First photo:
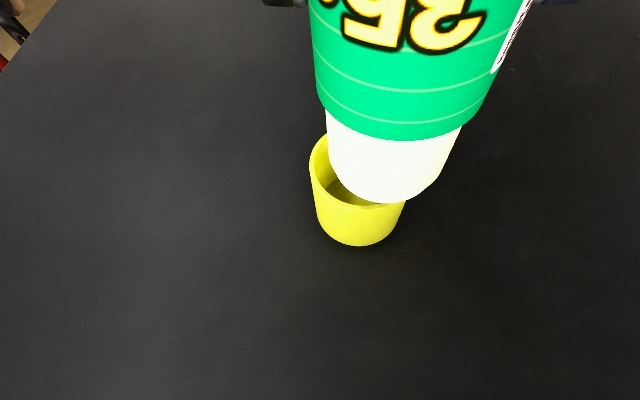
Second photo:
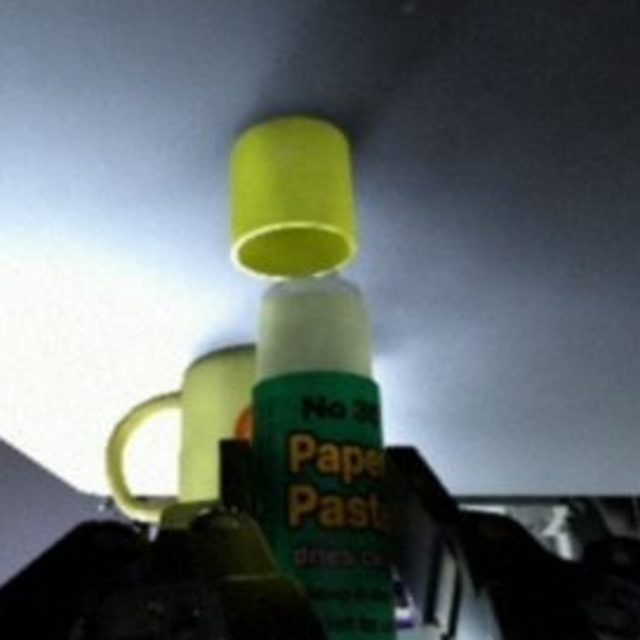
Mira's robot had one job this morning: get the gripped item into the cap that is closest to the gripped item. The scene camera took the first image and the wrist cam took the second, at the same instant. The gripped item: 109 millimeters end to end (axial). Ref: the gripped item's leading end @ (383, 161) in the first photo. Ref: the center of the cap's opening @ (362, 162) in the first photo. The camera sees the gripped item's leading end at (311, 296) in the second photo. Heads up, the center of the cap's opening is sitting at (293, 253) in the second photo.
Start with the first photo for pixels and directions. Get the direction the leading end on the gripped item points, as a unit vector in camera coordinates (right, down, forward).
[0.07, 0.50, 0.86]
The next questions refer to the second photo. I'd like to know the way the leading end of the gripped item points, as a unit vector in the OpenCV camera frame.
[0.03, -0.93, 0.36]
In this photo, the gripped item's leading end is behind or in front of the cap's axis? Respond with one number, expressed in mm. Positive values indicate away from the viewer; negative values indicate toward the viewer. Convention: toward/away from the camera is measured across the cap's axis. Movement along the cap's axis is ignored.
+6
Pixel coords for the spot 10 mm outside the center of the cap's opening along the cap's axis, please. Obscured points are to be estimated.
(294, 291)
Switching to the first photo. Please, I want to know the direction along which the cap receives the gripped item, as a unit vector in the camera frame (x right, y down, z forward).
[0.05, 0.47, 0.88]
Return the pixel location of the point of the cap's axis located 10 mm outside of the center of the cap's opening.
(365, 140)
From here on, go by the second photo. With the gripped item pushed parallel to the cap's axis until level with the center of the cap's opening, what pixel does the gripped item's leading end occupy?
(309, 263)
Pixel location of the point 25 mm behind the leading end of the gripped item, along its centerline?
(314, 393)
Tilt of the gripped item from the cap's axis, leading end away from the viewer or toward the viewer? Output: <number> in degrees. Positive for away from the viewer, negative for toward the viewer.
+2
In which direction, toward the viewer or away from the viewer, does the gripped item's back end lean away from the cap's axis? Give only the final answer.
Toward
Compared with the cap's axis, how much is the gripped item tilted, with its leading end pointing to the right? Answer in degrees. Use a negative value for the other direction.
+1
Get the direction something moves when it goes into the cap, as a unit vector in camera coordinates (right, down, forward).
[0.01, -0.95, 0.32]
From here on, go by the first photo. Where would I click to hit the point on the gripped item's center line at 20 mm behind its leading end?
(394, 98)
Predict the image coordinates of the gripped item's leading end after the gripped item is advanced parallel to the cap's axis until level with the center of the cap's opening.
(379, 180)
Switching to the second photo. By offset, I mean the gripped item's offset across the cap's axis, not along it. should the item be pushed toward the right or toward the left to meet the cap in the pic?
toward the left
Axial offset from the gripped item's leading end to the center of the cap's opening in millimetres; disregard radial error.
9 mm
